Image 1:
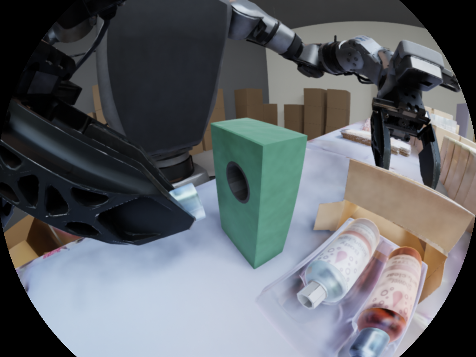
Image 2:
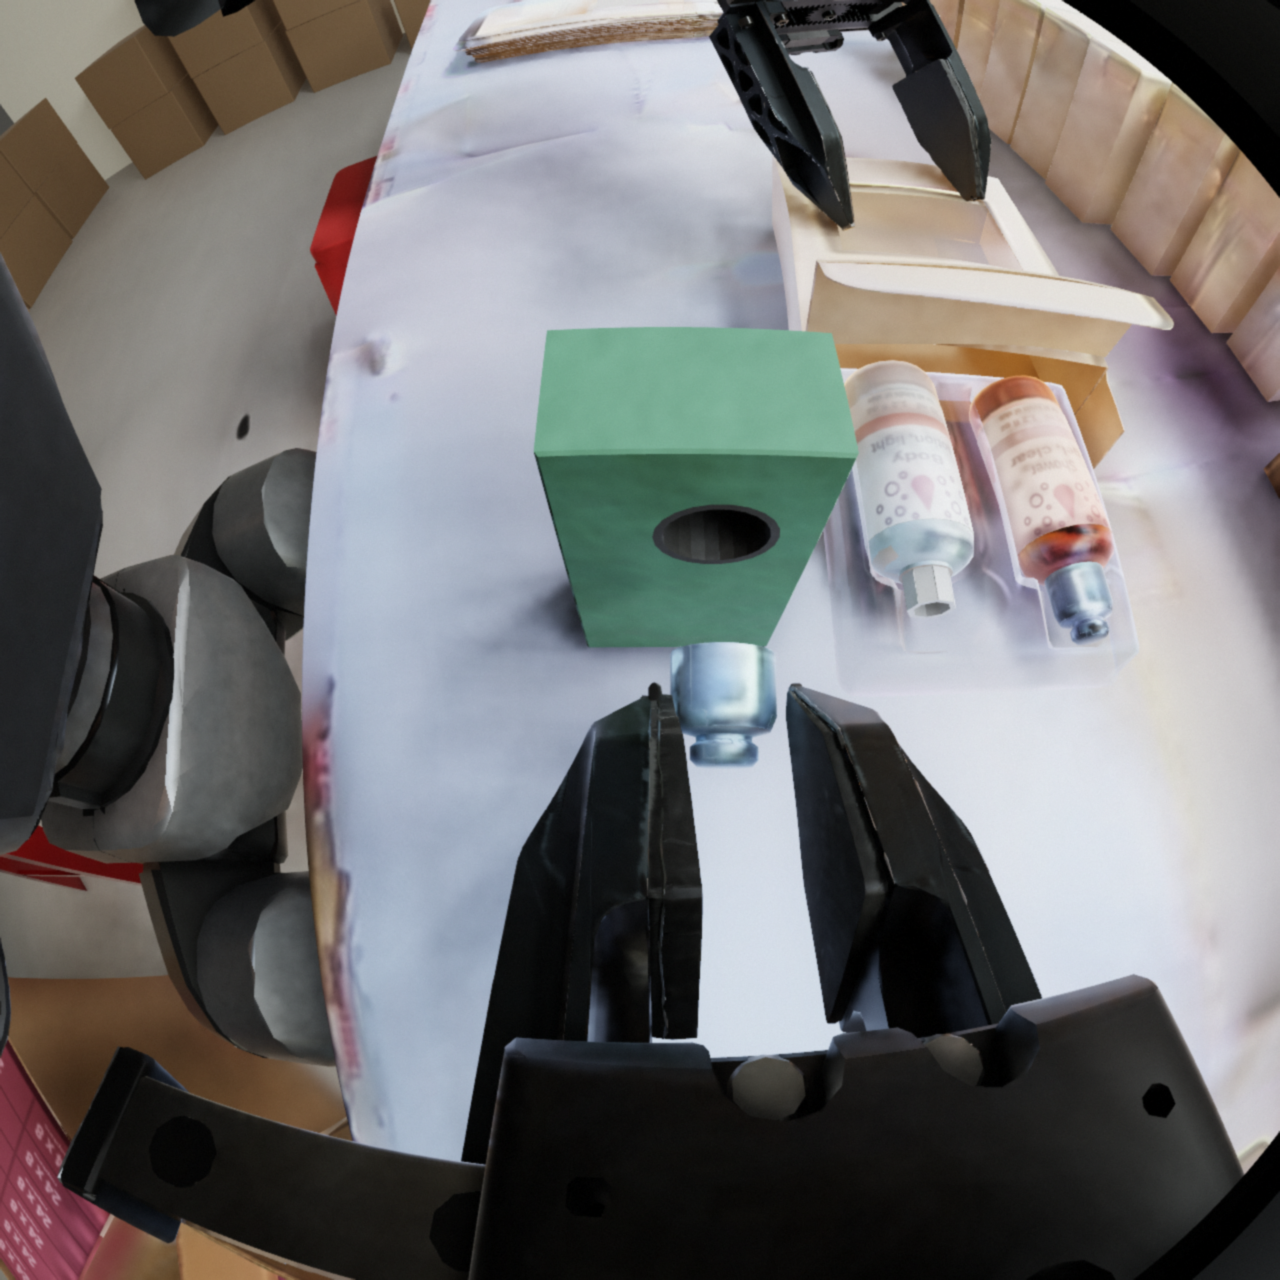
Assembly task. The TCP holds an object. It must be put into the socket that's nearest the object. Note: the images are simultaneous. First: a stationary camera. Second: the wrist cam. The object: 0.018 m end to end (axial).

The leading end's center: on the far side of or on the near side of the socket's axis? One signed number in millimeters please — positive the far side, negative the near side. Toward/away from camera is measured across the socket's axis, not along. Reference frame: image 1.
0.9
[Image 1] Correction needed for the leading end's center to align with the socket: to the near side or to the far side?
near side
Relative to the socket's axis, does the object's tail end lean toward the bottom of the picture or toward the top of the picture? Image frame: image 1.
down
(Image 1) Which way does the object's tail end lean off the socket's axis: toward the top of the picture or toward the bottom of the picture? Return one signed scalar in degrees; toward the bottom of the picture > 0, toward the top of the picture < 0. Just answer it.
3
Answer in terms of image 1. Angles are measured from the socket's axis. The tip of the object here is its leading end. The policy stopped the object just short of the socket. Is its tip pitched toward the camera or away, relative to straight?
Its tip is pitched toward the camera.
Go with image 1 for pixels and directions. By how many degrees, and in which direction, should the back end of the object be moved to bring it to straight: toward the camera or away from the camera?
3°, toward the camera
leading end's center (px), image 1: (198, 200)
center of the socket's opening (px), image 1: (236, 182)
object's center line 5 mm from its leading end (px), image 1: (188, 204)
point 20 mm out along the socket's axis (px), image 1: (199, 196)
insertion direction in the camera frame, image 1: [0.85, -0.29, 0.44]
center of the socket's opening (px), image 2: (716, 536)
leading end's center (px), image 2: (722, 654)
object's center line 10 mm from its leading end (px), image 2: (723, 714)
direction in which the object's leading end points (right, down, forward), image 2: [0.01, -0.96, 0.27]
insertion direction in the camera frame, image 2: [0.00, -0.94, 0.33]
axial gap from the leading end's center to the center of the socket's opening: 20.8 mm
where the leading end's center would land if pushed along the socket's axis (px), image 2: (717, 541)
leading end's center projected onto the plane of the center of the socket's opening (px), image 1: (237, 186)
